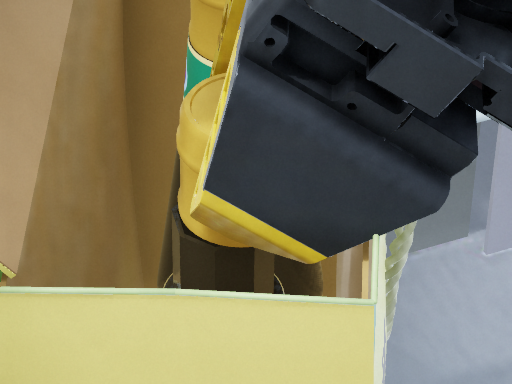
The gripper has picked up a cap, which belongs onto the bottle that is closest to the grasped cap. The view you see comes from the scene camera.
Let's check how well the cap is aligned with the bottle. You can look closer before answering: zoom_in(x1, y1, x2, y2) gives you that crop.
zoom_in(90, 124, 350, 384)
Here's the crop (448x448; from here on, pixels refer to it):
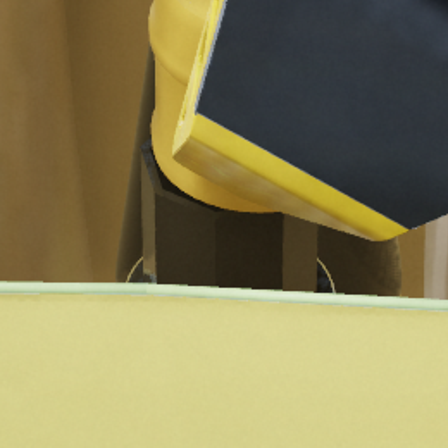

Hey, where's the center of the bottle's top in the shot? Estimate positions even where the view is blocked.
(230,157)

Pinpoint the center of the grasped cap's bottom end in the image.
(259,140)

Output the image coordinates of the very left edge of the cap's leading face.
(151,140)

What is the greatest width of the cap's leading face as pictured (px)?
215

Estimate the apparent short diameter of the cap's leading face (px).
141

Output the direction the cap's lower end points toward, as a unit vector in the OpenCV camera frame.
[-0.01, 0.76, 0.65]

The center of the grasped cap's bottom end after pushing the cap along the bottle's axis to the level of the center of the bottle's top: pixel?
(259,151)

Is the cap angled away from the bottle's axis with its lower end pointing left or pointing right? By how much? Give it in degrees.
0.5° left

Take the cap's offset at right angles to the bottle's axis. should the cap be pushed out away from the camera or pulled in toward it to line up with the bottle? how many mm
pulled in toward the camera, 1.3 mm

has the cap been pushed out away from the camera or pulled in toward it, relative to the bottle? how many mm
pushed out away from the camera, 1.3 mm

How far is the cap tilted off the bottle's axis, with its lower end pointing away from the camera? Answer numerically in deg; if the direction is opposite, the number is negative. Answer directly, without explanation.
-0.7

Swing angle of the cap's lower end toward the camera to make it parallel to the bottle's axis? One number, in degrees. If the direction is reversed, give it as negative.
-0.7
